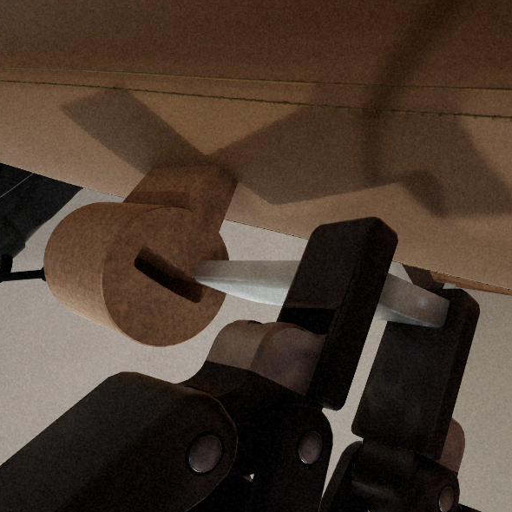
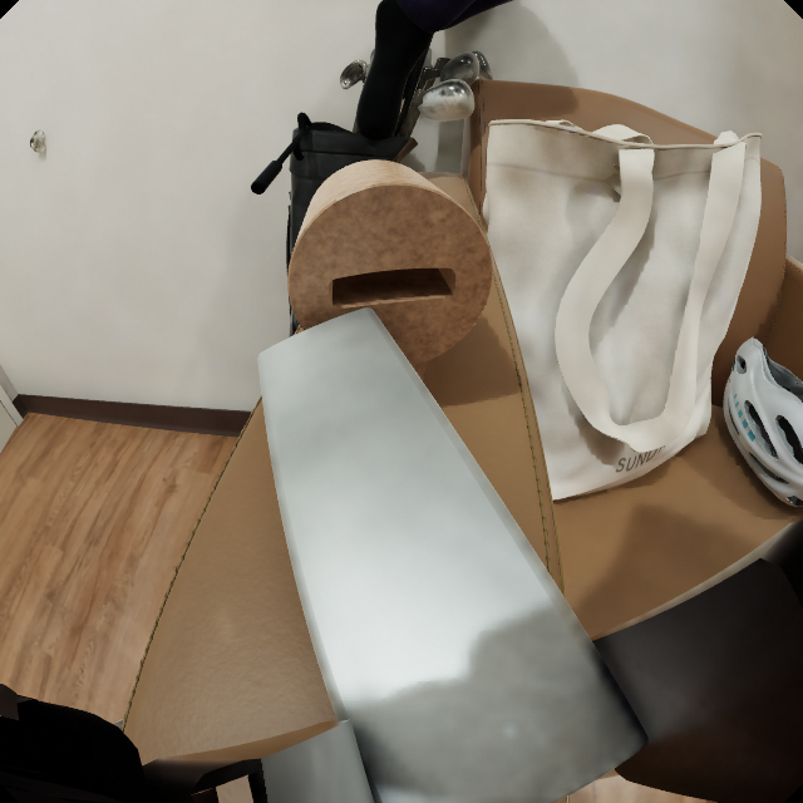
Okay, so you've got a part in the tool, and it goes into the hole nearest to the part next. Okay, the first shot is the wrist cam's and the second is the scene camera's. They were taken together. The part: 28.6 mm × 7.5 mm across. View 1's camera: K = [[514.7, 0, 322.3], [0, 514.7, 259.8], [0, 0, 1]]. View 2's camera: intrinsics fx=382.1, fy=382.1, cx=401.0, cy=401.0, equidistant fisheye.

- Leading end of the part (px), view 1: (230, 283)
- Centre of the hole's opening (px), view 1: (172, 277)
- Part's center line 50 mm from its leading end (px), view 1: (305, 290)
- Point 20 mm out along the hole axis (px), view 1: (204, 285)
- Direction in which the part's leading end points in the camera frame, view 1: [-0.57, 0.00, 0.82]
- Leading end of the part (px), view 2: (317, 339)
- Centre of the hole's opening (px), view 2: (393, 286)
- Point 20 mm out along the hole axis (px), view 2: (406, 330)
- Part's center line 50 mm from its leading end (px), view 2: (390, 525)
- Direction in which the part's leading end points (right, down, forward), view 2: [-0.35, -0.61, 0.71]
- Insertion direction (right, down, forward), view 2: [-0.14, -0.66, 0.74]
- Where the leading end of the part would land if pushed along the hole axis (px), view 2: (318, 326)
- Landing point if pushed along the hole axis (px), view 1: (221, 281)
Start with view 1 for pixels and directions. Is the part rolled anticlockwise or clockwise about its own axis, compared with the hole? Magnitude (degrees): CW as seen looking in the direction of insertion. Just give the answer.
Anticlockwise, 10°
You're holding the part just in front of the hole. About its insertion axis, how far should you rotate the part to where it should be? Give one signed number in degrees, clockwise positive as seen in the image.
+10°
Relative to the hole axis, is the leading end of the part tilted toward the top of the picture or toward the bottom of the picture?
Down
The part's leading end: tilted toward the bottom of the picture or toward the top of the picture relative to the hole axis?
Down
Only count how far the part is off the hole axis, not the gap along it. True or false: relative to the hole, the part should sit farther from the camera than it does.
False
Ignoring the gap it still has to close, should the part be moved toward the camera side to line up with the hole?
Yes
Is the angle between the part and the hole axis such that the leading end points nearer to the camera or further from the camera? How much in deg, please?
Further, 12°
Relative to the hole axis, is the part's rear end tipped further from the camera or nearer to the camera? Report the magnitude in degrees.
Nearer, 12°
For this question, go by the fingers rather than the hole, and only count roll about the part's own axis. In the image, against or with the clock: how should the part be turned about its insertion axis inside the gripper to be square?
with the clock
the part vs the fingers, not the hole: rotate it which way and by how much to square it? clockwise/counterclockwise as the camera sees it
clockwise, 10°
